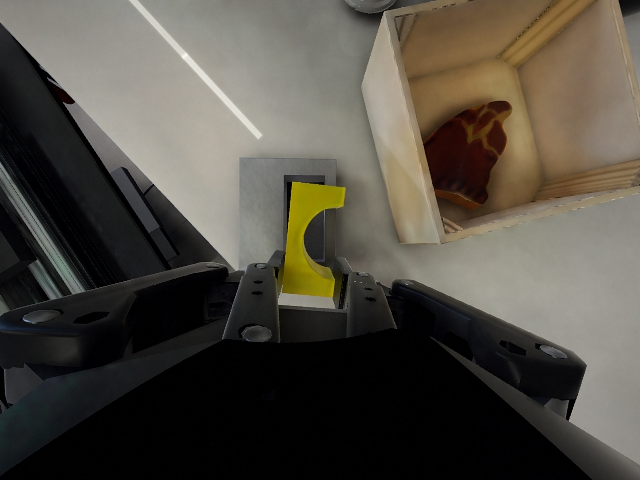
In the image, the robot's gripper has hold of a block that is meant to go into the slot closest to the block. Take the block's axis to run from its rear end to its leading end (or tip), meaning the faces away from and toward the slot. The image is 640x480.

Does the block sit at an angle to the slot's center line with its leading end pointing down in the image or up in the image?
up

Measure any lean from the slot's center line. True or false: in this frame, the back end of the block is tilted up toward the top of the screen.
False

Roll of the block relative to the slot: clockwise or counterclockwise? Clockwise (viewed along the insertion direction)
clockwise

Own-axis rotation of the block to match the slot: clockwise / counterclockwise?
counterclockwise

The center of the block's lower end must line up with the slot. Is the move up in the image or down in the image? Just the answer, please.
up

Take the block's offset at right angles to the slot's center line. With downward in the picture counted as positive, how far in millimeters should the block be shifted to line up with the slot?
-13 mm

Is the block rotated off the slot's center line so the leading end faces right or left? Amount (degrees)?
1.3 degrees left

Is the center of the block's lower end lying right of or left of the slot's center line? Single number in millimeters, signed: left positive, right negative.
-6

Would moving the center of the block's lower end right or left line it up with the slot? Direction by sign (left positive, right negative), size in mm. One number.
+6
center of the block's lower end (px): (312, 236)
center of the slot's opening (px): (304, 218)
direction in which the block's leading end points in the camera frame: [-0.05, -0.10, 0.99]
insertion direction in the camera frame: [-0.02, -0.01, 1.00]
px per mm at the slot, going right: 1.4
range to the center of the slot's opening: 16.5 cm

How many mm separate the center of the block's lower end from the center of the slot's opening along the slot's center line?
Can't tell exactly from nearly end-on: about 4 to 21 mm. A look from the side would help.
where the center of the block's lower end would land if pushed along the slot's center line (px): (312, 236)
